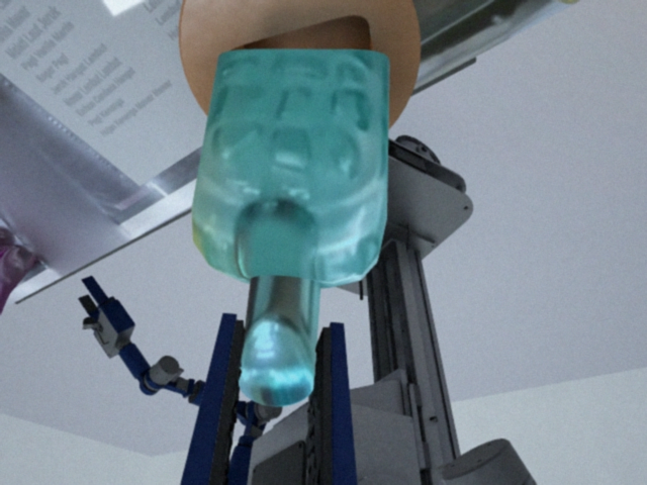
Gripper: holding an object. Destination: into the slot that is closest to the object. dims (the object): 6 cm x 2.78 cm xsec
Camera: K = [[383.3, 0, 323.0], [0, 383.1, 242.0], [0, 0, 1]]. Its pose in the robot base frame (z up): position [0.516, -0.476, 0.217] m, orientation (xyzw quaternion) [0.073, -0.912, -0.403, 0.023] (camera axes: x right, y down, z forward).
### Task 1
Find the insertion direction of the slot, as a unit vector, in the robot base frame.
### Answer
[0.00, 0.00, -1.00]
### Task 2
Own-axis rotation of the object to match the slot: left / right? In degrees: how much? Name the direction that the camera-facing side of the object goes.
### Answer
left, 12.1°
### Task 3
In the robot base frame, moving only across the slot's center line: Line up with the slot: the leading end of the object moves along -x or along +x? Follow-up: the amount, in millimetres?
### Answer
+x, 2 mm
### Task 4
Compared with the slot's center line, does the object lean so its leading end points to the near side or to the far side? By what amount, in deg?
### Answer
near side, 25.7°
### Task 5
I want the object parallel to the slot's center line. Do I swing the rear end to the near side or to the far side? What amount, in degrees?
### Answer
near side, 25.7°
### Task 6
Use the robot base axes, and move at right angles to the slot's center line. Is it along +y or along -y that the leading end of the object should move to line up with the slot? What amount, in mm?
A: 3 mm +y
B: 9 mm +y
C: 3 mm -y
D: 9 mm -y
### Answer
B
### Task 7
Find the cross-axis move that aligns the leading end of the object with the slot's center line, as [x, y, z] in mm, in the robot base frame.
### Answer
[2.4, 8.9, 0.0]
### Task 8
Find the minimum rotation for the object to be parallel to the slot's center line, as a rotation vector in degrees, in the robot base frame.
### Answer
[26, 1, 0]
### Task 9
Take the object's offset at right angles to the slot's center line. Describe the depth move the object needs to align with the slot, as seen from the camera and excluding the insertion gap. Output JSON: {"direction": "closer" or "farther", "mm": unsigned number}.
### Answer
{"direction": "farther", "mm": 9}
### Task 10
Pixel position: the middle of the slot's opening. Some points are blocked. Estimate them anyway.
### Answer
[300, 69]
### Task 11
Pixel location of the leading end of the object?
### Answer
[305, 75]
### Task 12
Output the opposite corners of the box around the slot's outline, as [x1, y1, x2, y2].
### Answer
[216, 9, 379, 118]
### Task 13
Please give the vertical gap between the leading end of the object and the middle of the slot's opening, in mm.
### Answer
24 mm
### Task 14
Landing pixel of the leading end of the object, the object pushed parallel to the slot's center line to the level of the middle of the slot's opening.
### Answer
[308, 48]
